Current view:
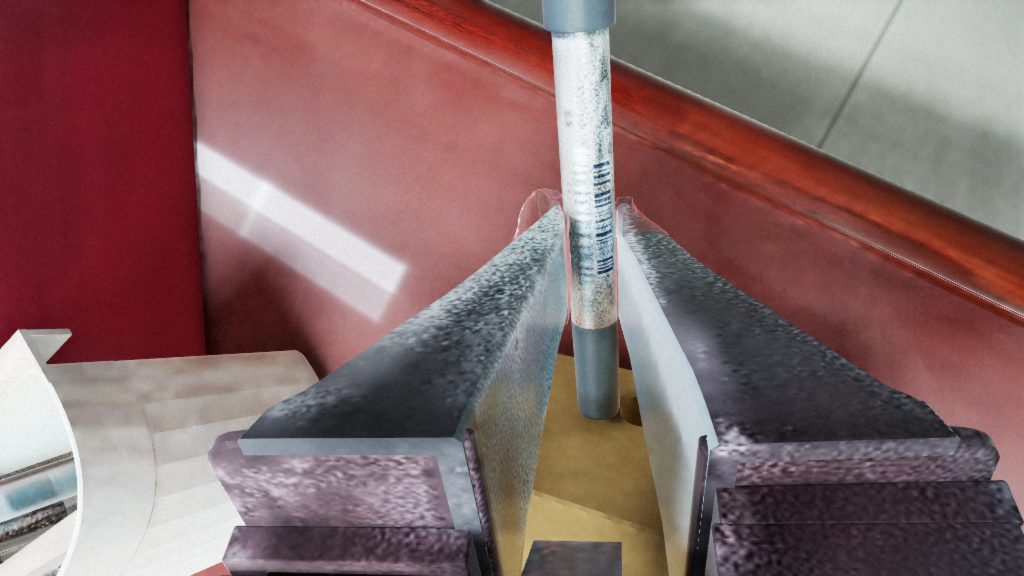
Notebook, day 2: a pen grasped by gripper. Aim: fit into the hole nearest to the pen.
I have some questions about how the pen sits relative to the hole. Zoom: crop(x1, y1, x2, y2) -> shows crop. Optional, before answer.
crop(420, 230, 690, 500)
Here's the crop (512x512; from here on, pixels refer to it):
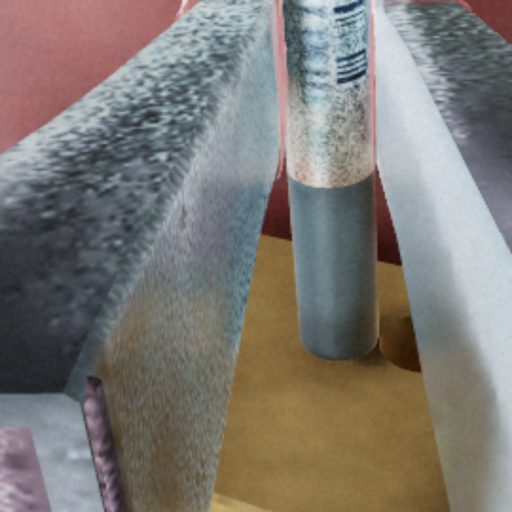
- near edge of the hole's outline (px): [432, 373]
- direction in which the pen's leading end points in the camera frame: [0.09, 0.88, 0.47]
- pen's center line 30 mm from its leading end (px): [327, 99]

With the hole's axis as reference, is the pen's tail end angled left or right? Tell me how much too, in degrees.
right, 1 degree
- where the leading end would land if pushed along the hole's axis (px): [340, 356]
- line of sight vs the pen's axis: 53 degrees

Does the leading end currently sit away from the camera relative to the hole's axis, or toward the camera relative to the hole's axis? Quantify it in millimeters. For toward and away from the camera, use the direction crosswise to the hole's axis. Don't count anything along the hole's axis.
toward, 1.9 mm

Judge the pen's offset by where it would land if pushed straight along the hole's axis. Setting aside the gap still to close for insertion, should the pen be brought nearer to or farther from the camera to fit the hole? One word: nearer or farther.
farther
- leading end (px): [339, 340]
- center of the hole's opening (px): [429, 342]
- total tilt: 1 degree
